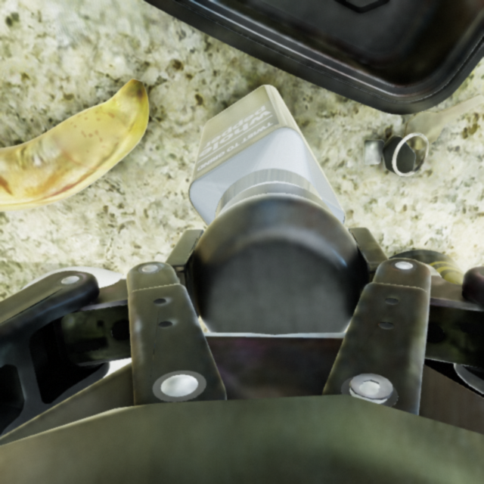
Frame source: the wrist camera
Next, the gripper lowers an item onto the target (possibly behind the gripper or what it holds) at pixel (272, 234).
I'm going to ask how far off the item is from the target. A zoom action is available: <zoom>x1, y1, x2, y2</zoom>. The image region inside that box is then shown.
<zoom>140, 160, 370, 390</zoom>
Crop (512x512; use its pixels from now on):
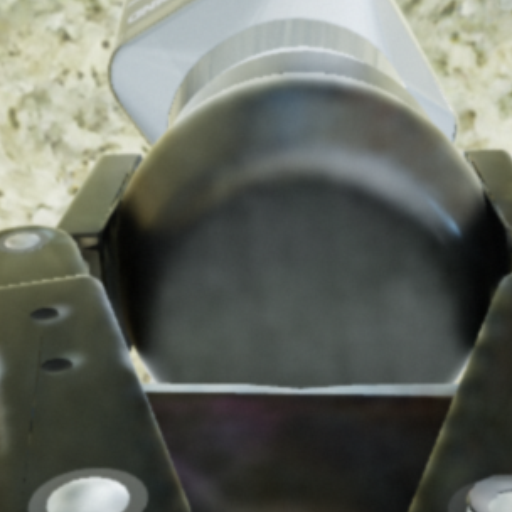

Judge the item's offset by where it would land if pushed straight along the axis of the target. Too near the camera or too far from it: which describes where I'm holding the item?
Too far from it.

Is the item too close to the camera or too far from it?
Too far

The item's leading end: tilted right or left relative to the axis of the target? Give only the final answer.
right

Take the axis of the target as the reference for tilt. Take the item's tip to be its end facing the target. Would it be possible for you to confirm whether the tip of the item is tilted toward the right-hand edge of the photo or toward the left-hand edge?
It is tilted toward the right-hand edge.

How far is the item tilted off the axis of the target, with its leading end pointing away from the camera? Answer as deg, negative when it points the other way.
6

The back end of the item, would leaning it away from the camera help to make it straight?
Yes

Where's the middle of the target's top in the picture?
x=295, y=164

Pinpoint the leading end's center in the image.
x=301, y=189

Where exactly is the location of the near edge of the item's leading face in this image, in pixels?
x=277, y=50

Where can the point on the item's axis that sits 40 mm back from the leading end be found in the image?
x=303, y=311

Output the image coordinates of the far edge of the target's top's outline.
x=314, y=269

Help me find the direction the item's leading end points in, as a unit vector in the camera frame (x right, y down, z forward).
[0.06, -0.38, 0.92]

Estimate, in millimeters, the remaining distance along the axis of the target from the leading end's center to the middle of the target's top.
5.7 mm

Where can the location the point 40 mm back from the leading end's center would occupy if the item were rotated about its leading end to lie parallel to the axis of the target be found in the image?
x=327, y=335

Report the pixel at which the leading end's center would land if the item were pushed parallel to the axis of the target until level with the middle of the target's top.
x=298, y=174

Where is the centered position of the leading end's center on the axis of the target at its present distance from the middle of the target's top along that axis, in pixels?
x=298, y=180
